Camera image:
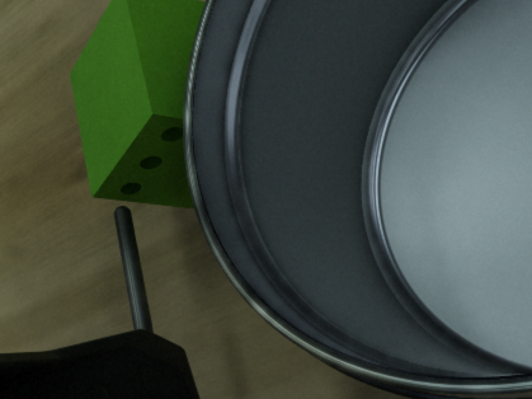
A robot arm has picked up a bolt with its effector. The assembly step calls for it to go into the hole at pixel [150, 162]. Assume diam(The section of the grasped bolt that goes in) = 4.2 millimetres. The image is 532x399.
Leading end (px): [121, 209]
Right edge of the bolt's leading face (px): [130, 207]
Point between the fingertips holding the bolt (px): [142, 359]
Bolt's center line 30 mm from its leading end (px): [141, 320]
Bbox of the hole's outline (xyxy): [139, 155, 161, 169]
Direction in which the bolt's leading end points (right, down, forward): [-0.16, -0.89, 0.43]

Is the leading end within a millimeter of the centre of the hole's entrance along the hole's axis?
No
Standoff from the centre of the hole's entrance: 9.3 mm
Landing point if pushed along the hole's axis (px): [115, 177]
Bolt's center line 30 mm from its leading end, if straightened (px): [143, 319]

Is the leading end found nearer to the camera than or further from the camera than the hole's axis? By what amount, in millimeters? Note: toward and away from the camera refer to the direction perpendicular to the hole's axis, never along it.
Further, 3.3 mm

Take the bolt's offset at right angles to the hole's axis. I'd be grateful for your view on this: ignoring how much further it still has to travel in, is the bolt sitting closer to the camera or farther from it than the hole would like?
farther
